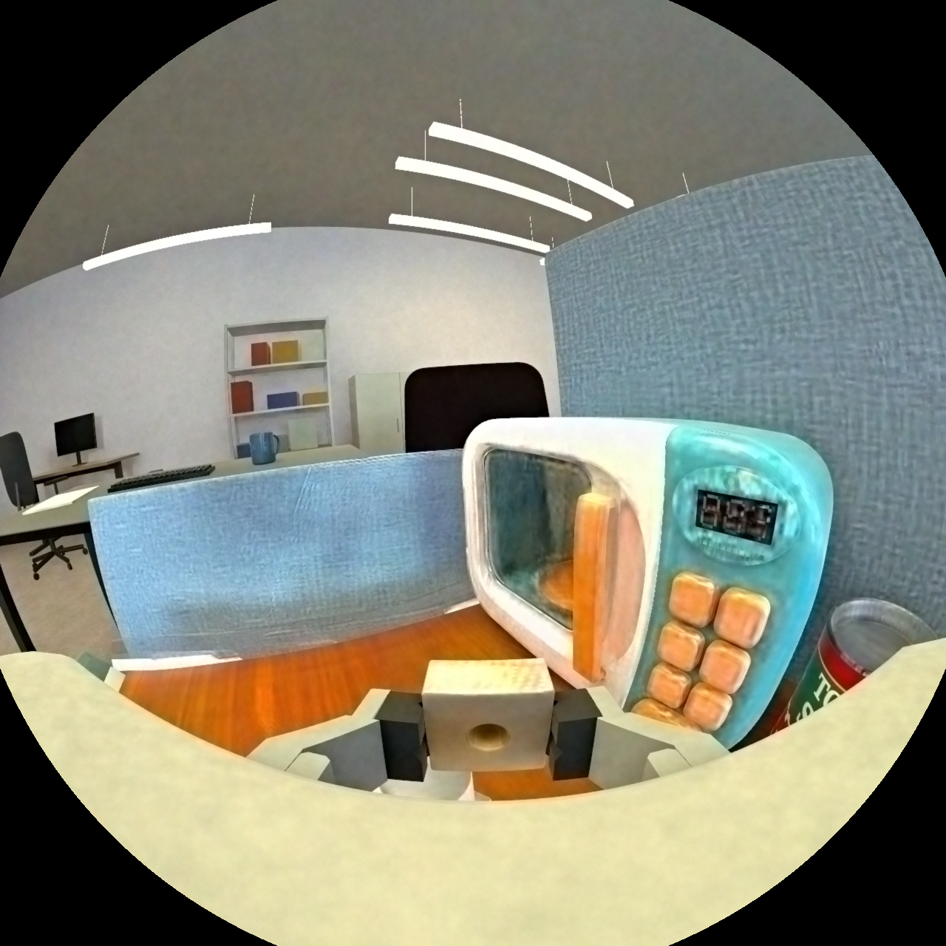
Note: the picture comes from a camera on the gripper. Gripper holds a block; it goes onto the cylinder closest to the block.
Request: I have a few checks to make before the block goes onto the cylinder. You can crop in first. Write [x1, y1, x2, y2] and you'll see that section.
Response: [350, 580, 690, 920]
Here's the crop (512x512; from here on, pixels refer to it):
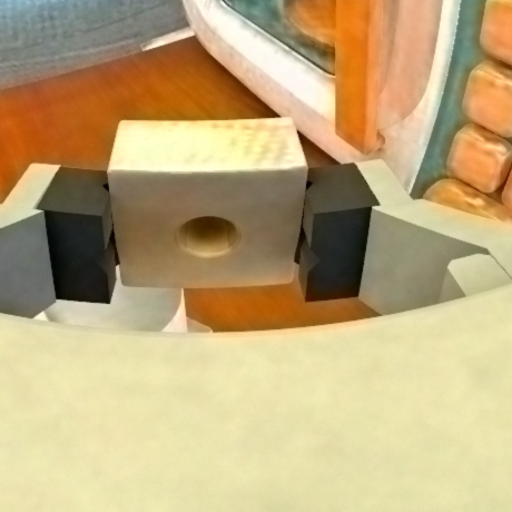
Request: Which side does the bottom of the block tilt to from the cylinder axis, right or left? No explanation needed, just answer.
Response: Left
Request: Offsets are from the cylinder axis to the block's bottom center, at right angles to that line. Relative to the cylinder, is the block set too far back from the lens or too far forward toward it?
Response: Too far forward toward the lens, 4.2 mm.
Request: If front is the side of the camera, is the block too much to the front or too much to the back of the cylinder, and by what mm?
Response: Too much to the front, 4.2 mm.
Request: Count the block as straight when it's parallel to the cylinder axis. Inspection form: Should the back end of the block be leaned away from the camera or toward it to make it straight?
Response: The back end should be leaned 8° toward the camera.
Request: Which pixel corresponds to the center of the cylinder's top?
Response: x=110, y=290
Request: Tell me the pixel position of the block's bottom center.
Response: x=206, y=261
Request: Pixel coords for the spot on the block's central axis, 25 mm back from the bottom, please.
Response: x=207, y=162
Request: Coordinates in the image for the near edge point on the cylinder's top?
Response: x=116, y=349
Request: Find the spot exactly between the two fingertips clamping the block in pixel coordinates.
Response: x=207, y=202
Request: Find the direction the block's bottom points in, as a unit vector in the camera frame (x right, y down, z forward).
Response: [0.02, 1.00, 0.06]
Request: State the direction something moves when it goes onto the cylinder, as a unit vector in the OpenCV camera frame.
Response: [0.05, 0.98, 0.20]
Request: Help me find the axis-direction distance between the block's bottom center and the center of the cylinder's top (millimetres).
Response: 13.8 mm
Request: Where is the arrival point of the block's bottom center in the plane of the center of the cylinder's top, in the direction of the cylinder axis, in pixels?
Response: x=208, y=294
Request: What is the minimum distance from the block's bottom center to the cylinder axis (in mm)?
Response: 19.4 mm
